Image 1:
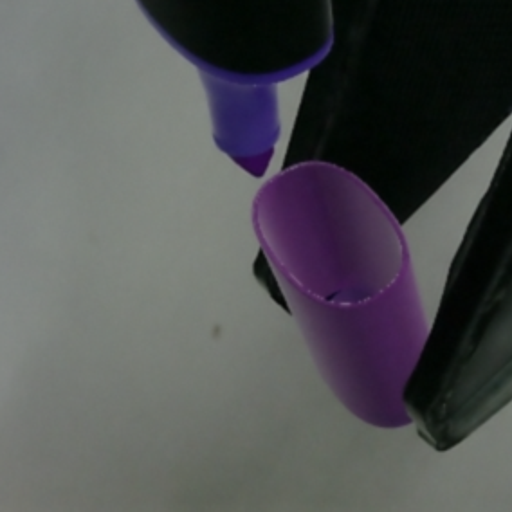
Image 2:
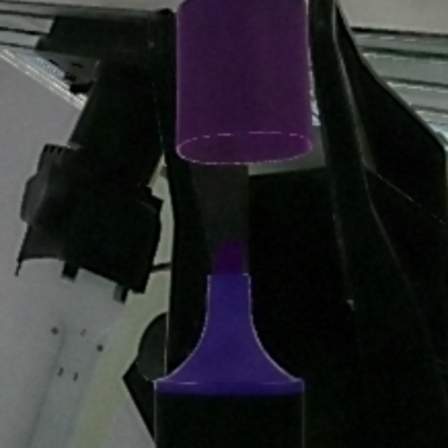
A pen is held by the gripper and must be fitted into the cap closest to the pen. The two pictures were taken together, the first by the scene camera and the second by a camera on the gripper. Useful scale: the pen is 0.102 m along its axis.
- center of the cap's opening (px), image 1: [328, 231]
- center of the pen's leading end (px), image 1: [251, 174]
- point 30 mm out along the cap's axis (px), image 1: [271, 74]
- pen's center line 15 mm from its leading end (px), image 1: [239, 81]
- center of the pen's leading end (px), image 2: [229, 238]
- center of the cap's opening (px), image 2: [244, 149]
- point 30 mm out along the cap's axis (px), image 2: [247, 299]
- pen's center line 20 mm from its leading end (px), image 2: [229, 347]
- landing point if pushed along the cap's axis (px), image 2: [227, 135]
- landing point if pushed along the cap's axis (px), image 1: [291, 272]
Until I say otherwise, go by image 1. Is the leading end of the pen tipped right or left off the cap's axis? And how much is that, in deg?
10° left
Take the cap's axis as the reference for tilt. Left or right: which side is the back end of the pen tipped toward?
Right
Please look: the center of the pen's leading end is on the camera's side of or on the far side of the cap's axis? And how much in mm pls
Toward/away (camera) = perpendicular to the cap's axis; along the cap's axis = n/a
4.3 mm to the camera's side
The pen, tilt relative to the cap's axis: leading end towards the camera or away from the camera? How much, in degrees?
1° towards
